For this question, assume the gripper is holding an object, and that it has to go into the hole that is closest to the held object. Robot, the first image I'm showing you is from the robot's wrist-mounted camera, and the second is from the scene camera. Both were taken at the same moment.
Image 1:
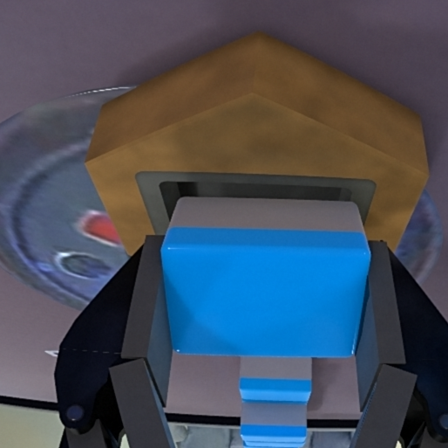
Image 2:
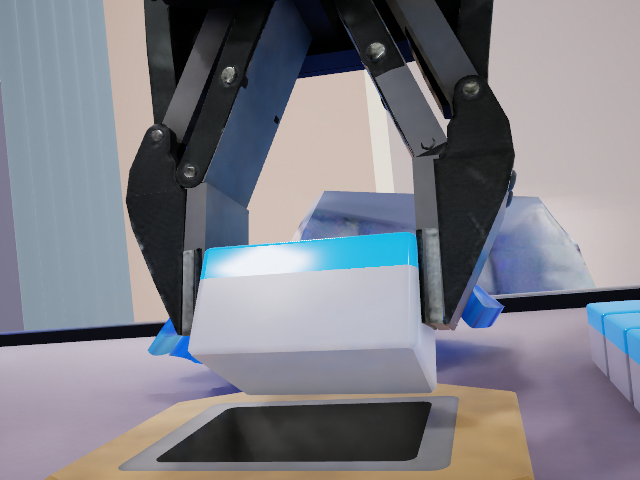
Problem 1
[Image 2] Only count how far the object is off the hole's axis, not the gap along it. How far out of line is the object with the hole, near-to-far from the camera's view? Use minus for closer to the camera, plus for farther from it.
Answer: +1.1 mm

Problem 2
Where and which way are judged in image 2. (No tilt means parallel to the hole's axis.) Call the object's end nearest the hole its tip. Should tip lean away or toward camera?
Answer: away

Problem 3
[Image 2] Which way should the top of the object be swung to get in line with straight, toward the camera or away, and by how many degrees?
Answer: Toward the camera, 28°

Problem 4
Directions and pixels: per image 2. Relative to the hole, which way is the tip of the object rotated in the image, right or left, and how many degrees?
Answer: Left, 10 degrees

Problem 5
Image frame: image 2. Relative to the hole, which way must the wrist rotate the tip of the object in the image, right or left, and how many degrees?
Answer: Right, 10 degrees

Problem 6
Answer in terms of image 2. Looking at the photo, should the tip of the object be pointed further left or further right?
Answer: It should be pointed further right.

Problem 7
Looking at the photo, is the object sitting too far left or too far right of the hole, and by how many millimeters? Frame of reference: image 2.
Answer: Too far right, 4.3 mm

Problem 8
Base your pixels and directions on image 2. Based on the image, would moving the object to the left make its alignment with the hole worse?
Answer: No

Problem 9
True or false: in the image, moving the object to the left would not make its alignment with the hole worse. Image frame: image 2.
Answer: True
